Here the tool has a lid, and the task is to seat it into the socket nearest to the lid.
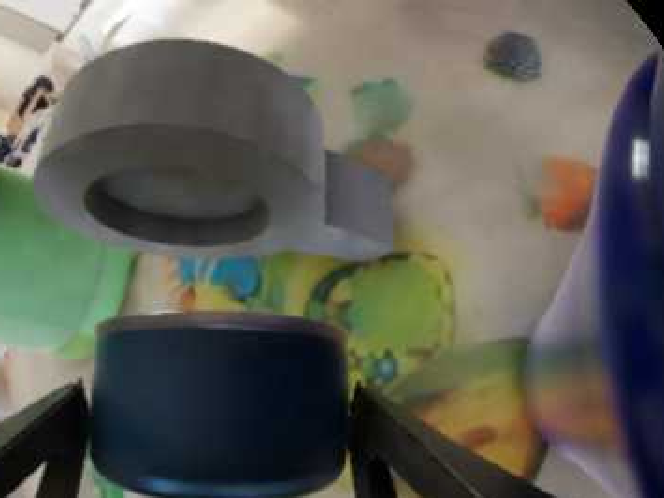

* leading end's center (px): (222, 332)
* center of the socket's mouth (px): (176, 214)
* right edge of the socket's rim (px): (268, 225)
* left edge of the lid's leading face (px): (97, 327)
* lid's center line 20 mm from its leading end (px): (219, 403)
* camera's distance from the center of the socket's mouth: 15.5 cm
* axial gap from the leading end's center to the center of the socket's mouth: 5.05 cm
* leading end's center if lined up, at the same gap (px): (161, 338)
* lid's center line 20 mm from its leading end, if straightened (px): (215, 403)
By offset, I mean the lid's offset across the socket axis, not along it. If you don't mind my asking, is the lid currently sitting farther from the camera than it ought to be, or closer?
closer
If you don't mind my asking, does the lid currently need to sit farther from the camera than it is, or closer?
farther
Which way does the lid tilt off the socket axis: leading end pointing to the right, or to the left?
left
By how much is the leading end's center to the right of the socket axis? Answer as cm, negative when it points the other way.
1.94
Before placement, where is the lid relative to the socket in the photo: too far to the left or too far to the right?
It's too far to the right.
